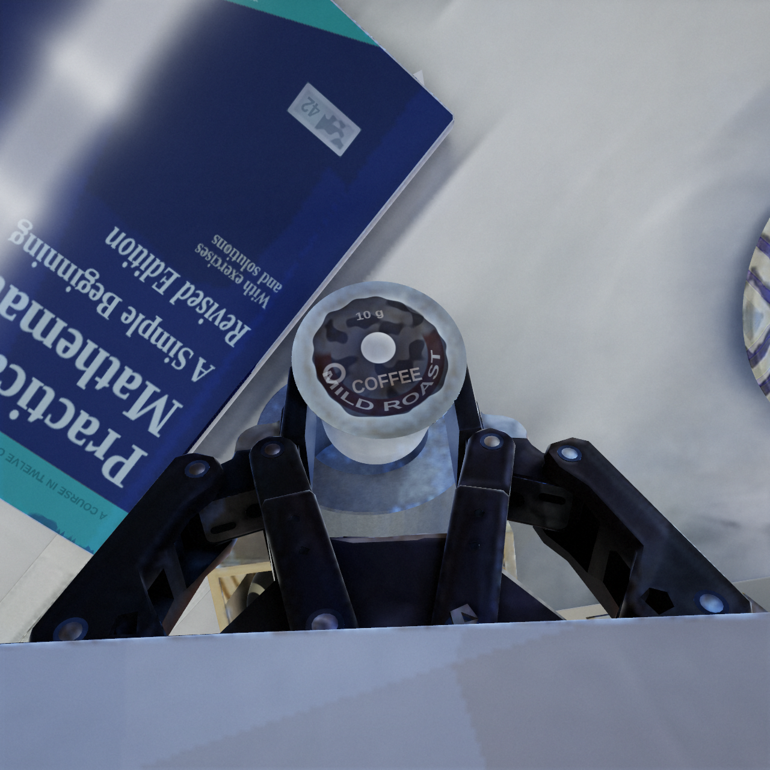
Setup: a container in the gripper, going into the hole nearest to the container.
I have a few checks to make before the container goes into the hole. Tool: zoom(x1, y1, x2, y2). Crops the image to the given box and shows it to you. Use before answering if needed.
zoom(140, 220, 540, 620)
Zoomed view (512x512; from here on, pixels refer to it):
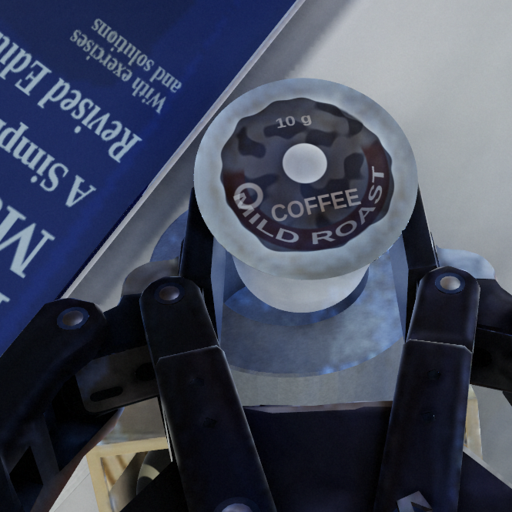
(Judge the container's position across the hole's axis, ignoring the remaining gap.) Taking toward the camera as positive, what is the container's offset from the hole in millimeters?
7.8 mm
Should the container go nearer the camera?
No
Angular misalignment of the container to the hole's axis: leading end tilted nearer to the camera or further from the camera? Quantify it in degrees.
Further, 25°
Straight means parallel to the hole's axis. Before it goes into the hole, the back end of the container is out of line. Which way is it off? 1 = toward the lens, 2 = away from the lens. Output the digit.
1
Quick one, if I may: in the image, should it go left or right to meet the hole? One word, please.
left
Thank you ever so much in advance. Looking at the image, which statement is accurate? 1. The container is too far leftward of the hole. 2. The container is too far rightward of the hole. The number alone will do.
2
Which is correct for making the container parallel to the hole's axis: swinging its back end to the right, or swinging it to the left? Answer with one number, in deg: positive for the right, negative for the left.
-1
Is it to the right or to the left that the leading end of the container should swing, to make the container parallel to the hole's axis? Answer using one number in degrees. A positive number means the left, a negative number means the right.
-1
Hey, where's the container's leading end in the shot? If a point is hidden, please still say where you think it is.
[301, 248]
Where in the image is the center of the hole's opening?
[288, 265]
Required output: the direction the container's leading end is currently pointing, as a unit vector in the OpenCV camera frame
[-0.04, 0.41, 0.91]
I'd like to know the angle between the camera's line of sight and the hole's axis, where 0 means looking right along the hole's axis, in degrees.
46°
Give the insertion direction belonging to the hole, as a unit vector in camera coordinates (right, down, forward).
[-0.02, 0.76, 0.65]
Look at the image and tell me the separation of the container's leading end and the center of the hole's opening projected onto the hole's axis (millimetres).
14.1 mm
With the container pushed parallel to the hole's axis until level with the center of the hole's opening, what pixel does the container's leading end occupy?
[300, 284]
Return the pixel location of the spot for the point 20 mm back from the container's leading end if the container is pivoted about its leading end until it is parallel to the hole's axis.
[302, 191]
